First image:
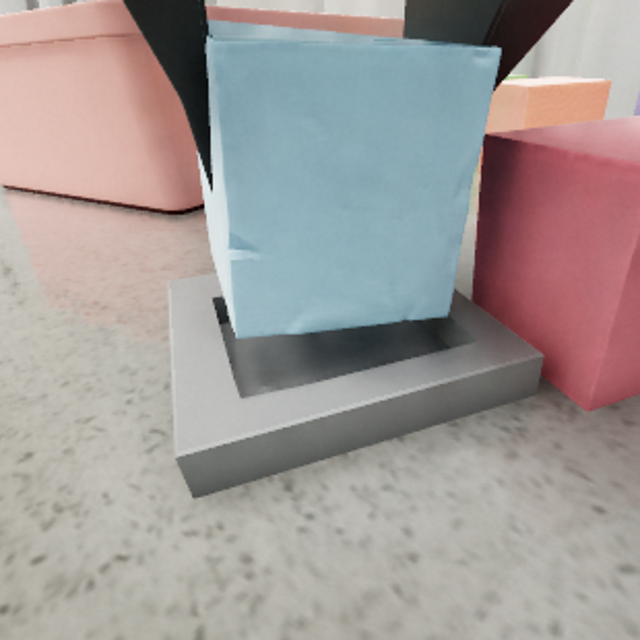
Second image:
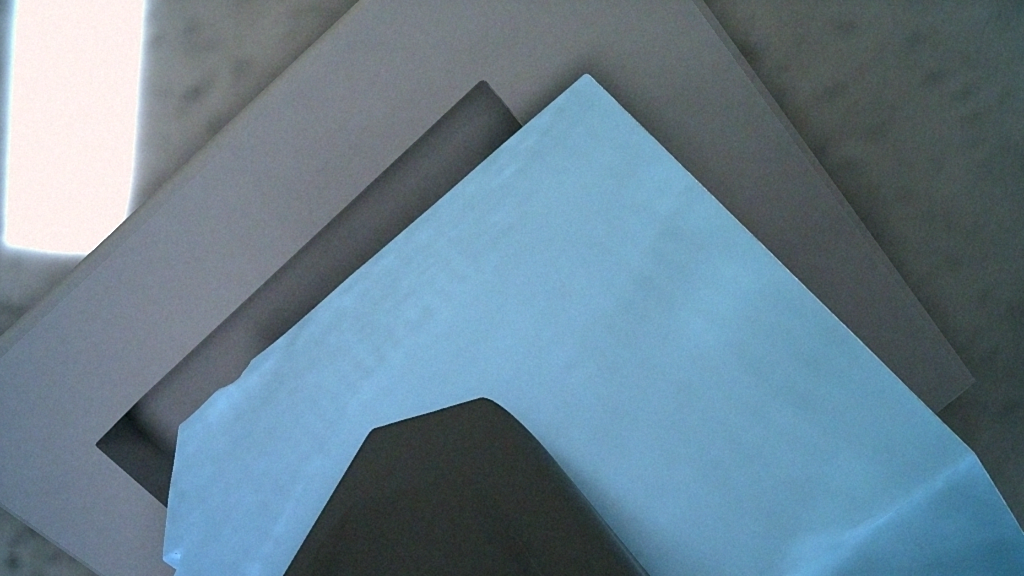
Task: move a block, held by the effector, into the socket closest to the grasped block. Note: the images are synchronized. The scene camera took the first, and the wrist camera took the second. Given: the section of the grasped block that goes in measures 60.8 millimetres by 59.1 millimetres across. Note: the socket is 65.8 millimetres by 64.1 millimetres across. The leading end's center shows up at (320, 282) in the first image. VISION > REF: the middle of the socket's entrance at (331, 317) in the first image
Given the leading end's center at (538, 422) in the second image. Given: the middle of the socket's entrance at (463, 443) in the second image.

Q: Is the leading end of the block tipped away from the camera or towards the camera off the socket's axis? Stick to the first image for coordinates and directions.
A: away
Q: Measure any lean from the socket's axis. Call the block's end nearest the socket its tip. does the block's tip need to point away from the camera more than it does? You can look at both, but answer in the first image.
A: no
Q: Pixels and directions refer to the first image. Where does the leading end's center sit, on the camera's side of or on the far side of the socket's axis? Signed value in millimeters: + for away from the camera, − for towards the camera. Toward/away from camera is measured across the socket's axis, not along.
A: 10.1
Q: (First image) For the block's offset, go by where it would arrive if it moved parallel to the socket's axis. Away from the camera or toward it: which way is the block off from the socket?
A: away
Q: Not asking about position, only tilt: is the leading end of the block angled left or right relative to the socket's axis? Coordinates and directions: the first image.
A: left
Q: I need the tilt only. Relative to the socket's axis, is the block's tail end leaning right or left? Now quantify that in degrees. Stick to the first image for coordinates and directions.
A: 7° right
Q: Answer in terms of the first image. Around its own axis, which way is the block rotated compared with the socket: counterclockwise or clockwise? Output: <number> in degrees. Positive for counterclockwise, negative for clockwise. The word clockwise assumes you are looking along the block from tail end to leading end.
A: -1
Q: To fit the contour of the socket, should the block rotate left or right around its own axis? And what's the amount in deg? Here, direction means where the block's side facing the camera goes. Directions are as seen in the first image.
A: 1° right
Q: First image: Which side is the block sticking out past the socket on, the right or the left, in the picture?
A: left
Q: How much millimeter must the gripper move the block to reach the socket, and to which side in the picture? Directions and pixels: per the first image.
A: 1.8 mm to the right
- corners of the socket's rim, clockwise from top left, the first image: (212, 297), (389, 264), (478, 341), (236, 402)
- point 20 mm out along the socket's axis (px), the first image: (323, 253)
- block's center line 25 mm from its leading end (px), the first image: (321, 199)
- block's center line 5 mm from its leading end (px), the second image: (547, 447)
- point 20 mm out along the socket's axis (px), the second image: (486, 535)
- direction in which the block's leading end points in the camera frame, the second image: [-0.19, -0.46, 0.87]
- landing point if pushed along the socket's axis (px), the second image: (527, 394)
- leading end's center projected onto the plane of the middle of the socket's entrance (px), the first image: (323, 303)
